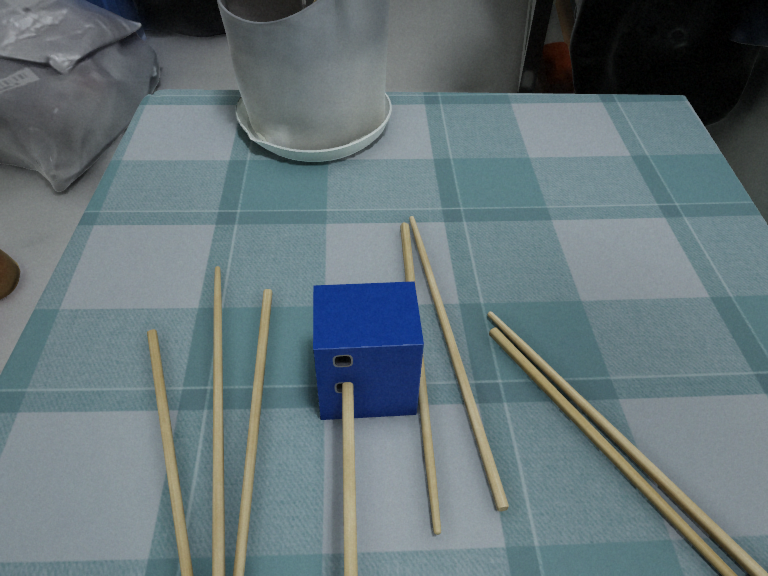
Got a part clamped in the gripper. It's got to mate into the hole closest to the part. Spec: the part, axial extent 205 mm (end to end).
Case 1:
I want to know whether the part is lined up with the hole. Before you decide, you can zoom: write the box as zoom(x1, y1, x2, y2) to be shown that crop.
zoom(300, 350, 400, 450)
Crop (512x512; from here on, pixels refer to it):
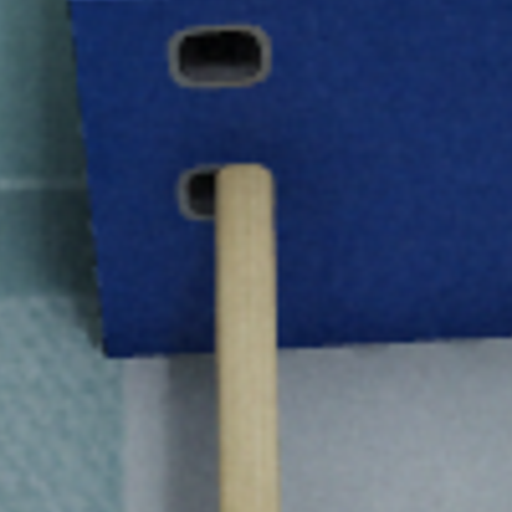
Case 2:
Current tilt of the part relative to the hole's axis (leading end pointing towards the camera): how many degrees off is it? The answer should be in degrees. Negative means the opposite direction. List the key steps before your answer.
Leading end at x=243, y=181
30 mm back along its center line: x=248, y=454
If it were straight, that would be at x=256, y=477
The difference has a component of 21.5 px towards the camera
At about 6.15 px/mm, that's 21.5 / 6.15 = 3.5 mm
Its tail end leans asin(3.5 / 30) = 7° that way, so its leading end points away from the camera
So: -7
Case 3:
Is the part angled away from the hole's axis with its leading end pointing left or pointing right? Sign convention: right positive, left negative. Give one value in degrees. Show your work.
Leading end at x=243, y=181
30 mm back along its center line: x=248, y=454
If it were straight, that would be at x=256, y=477
The difference has a component of 6.5 px left
At about 11.97 px/mm, that's 6.5 / 11.97 = 0.5 mm
Its tail end leans asin(0.5 / 30) = 1° that way, so its leading end points right
So: 1
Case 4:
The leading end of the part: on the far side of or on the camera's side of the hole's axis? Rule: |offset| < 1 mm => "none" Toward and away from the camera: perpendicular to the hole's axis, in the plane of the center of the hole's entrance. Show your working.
Leading end at x=243, y=181, hole at x=226, y=193
Gap along the axis ≈ 2.4 mm
Pushed straight in, it lands at x=243, y=159
Its miss has a component of 32.2 px towards the camera
Scale that way ≈ 6.33 px/mm
Offset = 32.2 / 6.33 = 5.1 mm
So: camera's side
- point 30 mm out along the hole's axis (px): x=236, y=483
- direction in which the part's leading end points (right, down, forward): [-0.06, -0.64, 0.77]
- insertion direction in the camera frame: [-0.07, -0.72, 0.69]
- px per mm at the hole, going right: 10.9
